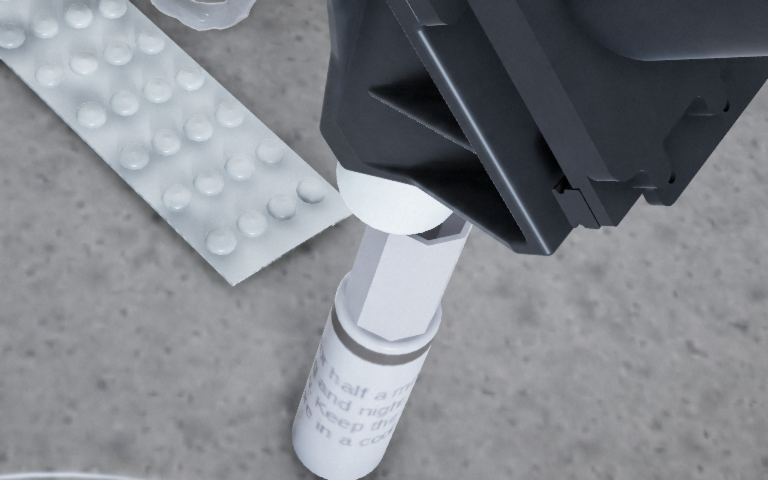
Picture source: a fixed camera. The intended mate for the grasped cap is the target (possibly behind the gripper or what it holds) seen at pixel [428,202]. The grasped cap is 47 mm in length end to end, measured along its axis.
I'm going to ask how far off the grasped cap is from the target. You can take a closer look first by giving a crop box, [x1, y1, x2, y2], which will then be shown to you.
[230, 50, 510, 330]
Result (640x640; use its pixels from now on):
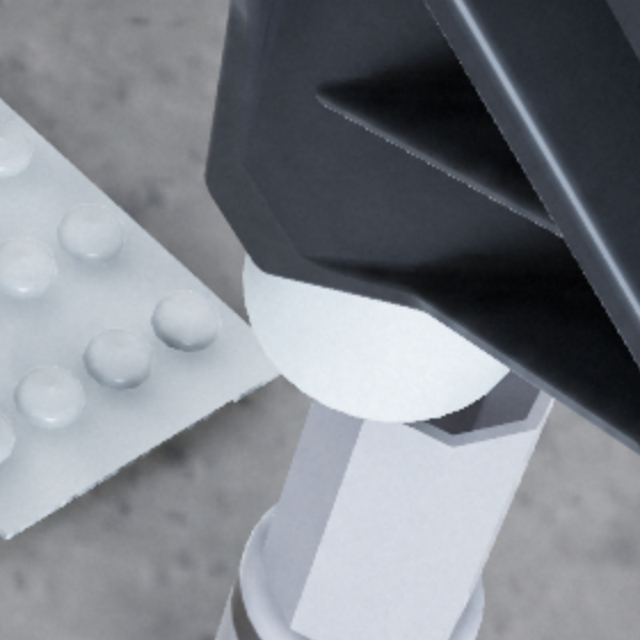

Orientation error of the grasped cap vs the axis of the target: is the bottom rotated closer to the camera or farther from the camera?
Farther

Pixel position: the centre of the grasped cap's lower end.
(384, 303)

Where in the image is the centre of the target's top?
(452, 349)

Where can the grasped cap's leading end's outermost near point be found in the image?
(341, 419)

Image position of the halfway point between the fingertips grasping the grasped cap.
(323, 121)

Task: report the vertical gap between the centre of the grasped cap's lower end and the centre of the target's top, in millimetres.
4.0

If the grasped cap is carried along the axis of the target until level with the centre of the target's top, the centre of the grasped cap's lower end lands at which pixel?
(376, 326)
